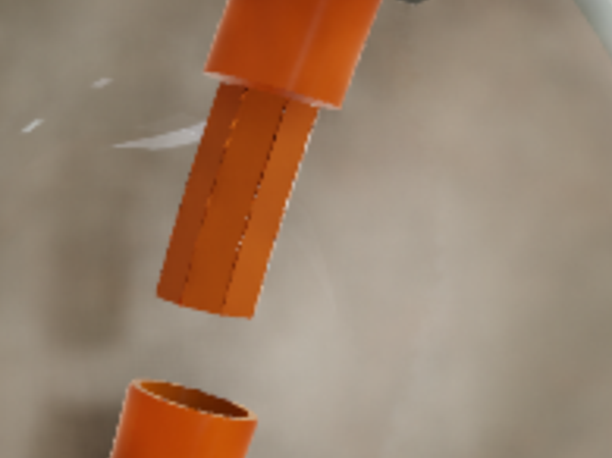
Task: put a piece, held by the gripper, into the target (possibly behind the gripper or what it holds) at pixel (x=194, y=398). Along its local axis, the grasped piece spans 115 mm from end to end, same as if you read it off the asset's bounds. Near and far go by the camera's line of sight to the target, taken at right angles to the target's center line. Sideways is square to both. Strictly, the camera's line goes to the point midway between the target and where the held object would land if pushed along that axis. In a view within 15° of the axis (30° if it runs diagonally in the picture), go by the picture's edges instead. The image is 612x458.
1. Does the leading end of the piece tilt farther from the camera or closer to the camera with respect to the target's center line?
Farther
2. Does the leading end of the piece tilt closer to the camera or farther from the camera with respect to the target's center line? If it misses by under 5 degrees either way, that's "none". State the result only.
none
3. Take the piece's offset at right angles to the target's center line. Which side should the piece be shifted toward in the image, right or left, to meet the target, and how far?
Right, 2.4 mm
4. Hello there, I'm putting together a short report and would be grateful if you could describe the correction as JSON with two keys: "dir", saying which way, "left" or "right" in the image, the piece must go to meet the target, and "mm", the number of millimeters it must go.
{"dir": "right", "mm": 2.4}
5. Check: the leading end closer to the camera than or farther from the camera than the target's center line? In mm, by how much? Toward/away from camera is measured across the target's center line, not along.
Hard to tell from this view: probably between 4.0 mm closer and 7.0 mm farther. I'd look again from closer, or from another side.
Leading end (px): (205, 304)
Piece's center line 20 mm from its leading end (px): (253, 146)
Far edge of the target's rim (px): (197, 390)
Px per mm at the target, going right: 7.7
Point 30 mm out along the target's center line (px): (276, 169)
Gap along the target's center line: 11.7 mm
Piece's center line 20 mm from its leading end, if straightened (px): (263, 149)
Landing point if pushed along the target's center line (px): (176, 395)
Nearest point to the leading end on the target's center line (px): (224, 309)
